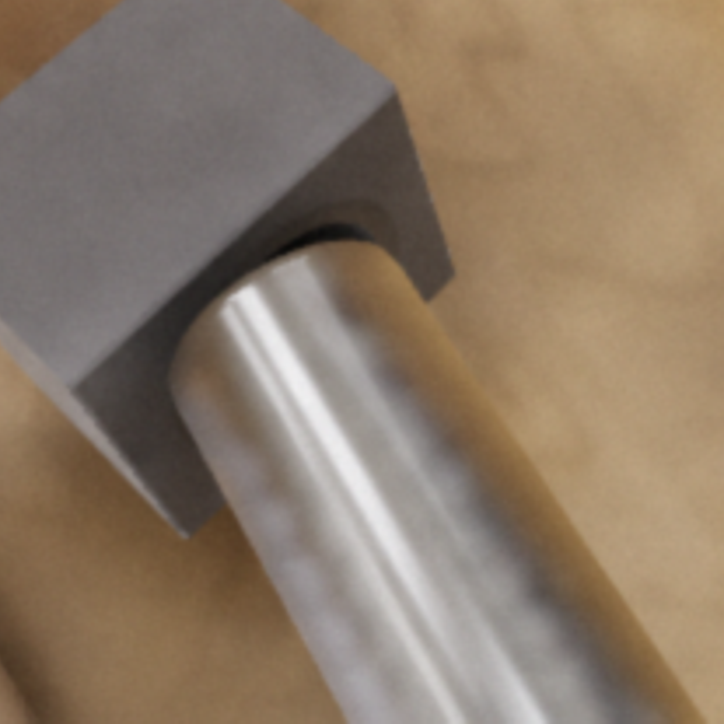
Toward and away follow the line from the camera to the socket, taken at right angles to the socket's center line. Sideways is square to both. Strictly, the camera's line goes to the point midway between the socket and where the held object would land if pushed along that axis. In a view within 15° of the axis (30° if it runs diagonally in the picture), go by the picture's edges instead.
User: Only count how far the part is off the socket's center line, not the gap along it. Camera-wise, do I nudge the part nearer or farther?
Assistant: farther

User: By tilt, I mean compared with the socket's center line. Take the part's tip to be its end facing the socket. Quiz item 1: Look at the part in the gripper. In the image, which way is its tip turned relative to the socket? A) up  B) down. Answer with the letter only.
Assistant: A

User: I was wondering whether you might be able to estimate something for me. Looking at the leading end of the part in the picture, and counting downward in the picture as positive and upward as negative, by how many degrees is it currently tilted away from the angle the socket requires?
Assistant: -15°

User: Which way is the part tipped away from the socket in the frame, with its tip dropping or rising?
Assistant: rising
